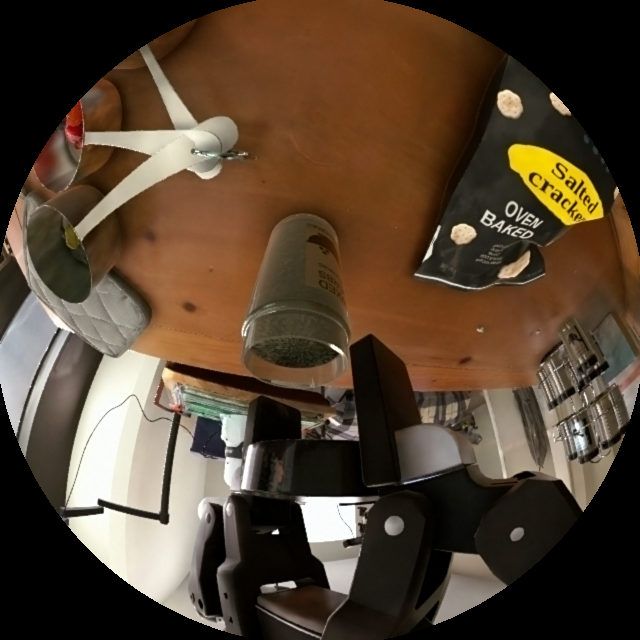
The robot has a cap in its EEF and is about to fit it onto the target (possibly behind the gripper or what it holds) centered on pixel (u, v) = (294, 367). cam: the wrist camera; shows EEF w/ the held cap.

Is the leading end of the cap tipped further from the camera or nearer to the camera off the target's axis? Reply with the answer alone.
further
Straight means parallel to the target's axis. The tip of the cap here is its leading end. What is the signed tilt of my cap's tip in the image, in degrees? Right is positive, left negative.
2.9°
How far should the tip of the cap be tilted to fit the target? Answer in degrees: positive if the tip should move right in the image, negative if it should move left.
-2.9°
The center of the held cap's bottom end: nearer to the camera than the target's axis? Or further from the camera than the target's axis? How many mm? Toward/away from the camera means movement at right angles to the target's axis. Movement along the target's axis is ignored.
4.4 mm nearer
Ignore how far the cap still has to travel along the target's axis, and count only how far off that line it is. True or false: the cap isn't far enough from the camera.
True
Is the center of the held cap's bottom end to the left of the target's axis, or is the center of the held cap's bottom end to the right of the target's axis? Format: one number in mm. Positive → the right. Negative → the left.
9.8
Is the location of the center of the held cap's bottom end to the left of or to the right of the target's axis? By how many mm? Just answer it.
9.8 mm right
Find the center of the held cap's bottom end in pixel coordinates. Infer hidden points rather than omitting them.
(322, 460)
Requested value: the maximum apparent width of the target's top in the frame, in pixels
108
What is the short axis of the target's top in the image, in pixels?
53
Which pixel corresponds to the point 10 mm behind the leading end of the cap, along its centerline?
(321, 493)
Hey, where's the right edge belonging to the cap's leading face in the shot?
(396, 458)
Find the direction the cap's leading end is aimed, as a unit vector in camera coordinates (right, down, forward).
[0.03, -0.67, 0.75]
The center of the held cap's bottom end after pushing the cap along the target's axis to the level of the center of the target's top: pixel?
(321, 362)
